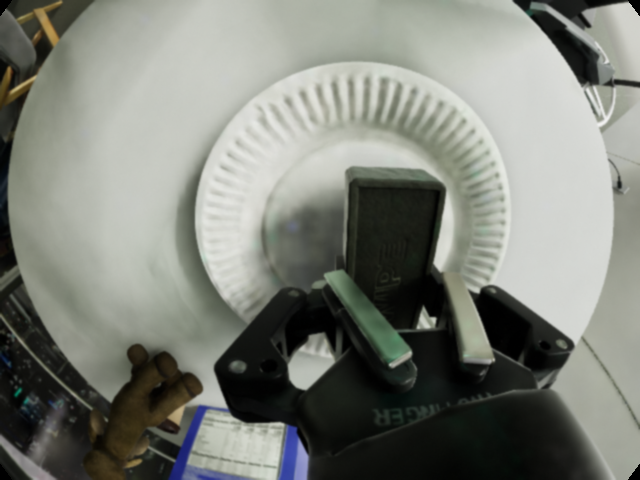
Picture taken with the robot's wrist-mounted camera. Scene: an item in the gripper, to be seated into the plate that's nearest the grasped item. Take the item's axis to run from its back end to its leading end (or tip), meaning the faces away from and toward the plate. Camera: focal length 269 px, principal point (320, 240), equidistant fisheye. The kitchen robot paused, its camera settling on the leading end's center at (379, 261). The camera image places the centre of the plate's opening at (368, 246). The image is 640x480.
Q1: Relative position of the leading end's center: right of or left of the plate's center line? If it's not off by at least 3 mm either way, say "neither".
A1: Right

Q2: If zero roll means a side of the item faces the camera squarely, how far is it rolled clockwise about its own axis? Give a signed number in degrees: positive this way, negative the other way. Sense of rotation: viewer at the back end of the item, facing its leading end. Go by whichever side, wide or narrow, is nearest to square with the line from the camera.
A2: 20

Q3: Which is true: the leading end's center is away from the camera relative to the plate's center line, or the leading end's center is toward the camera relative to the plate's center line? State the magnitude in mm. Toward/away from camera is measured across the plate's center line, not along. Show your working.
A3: Leading end at (379, 261), plate at (368, 246)
Gap along the axis ≈ 6.2 mm
Pushed straight in, it lands at (378, 257)
Its miss has a component of 12.4 px away from the camera
Scale that way ≈ 1.28 px/mm
Offset = 12.4 / 1.28 = 9.7 mm
So: Away, 9.7 mm
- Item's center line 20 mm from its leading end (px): (384, 279)
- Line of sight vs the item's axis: 33 degrees
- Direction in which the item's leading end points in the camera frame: [0.04, -0.45, 0.89]
